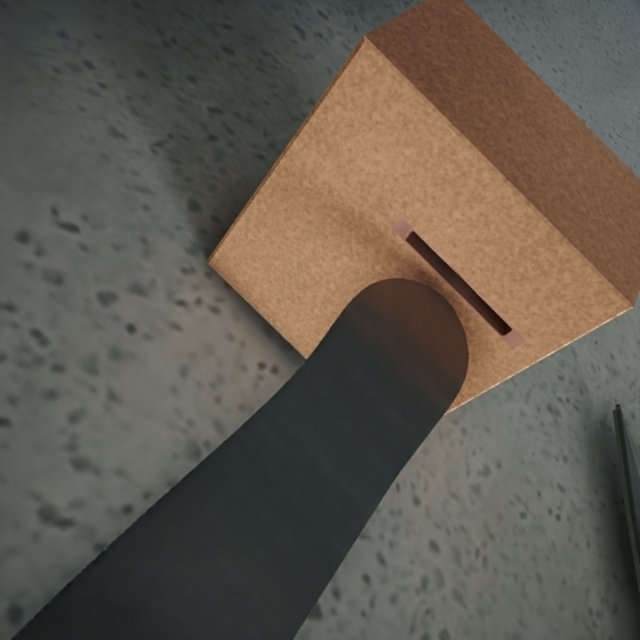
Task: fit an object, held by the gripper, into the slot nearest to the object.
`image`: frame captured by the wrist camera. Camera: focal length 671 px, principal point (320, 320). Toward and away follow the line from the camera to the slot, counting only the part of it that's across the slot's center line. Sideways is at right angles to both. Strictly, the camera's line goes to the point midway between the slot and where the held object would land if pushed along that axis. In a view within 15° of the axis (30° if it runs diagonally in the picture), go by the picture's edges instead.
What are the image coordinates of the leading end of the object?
(444, 299)
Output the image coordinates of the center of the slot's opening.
(458, 283)
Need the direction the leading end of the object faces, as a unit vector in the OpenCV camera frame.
[0.54, -0.56, 0.63]
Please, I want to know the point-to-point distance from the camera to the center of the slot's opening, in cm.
14.7 cm
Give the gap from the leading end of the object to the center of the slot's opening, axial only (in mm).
3.0 mm
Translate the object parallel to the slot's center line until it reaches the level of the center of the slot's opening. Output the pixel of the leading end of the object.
(449, 291)
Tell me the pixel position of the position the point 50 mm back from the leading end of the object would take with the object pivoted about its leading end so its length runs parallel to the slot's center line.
(331, 457)
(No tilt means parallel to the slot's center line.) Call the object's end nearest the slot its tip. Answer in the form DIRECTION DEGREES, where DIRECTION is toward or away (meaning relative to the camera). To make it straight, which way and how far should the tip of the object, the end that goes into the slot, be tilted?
away 3.0
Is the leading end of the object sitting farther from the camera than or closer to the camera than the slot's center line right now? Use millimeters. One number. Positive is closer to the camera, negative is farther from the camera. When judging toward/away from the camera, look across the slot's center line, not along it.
-3.2
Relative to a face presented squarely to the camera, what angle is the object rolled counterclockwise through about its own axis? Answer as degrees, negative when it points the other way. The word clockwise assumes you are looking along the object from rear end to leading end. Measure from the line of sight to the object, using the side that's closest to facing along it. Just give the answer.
-11.4
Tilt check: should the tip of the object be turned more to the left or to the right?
left
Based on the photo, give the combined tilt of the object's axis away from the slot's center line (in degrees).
3.4°
